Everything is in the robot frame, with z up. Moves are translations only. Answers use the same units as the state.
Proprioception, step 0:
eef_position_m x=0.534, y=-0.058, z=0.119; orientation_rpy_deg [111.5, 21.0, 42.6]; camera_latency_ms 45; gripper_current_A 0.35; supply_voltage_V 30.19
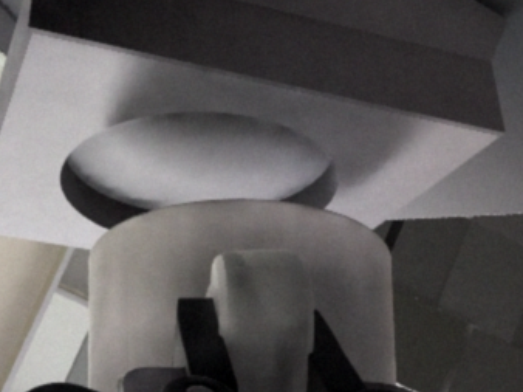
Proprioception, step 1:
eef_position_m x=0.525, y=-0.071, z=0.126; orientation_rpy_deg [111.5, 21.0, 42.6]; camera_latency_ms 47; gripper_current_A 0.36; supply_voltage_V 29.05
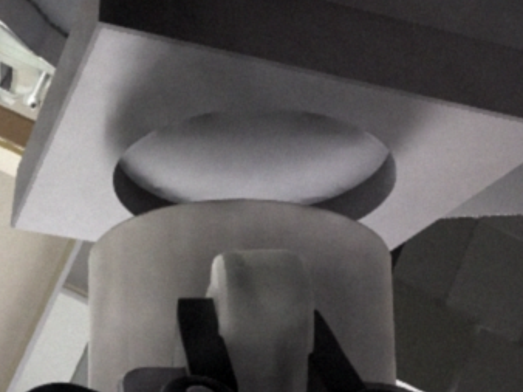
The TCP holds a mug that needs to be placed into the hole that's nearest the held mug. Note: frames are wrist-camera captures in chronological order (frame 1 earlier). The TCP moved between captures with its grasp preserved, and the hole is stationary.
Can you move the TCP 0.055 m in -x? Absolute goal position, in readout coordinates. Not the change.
x=0.470, y=-0.071, z=0.126
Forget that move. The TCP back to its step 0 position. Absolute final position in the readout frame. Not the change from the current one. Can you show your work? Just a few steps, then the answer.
Now at x=0.525, y=-0.071, z=0.126
Move by x=0.009, y=0.013, z=-0.007
x: 0.525 + 0.009 = 0.534
y: -0.071 + 0.013 = -0.058
z: 0.126 - 0.007 = 0.119
Answer: x=0.534, y=-0.058, z=0.119
